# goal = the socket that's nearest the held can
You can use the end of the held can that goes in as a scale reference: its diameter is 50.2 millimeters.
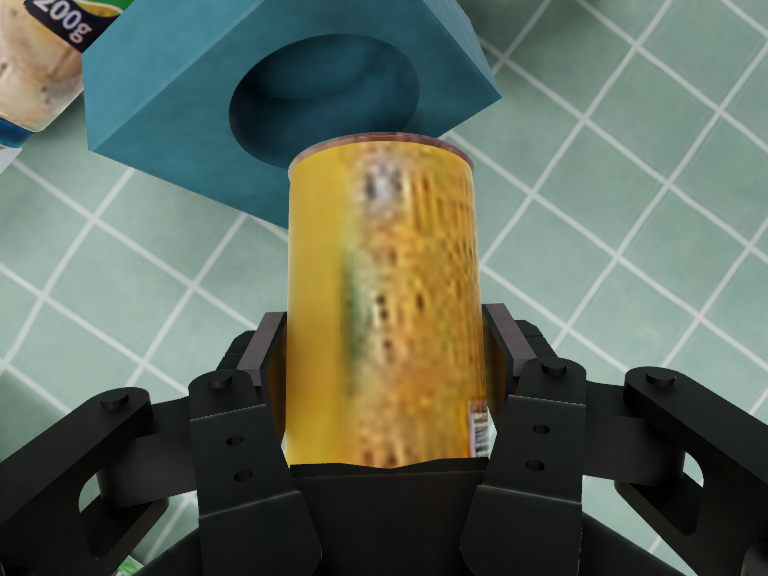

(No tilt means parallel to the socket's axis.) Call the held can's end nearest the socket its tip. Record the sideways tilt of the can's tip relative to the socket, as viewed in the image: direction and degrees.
Right, 14°

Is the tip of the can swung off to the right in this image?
Yes.

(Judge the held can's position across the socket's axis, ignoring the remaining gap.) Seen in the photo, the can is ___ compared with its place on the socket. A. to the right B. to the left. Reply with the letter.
A

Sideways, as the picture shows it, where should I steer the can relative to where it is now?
Further left

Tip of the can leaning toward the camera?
Yes

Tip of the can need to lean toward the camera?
No

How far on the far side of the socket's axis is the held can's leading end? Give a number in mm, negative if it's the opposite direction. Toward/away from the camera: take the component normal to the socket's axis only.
8.4

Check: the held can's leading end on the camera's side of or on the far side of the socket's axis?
Far side
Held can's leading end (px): x=381, y=173
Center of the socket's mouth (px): x=327, y=111
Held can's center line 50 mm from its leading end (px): x=385, y=357
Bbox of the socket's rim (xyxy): [229, 33, 419, 170]
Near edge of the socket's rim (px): x=303, y=39
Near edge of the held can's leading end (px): x=367, y=131
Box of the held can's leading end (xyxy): [288, 130, 473, 204]
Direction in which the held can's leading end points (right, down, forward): [-0.02, -0.98, 0.19]
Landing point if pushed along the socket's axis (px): x=365, y=121
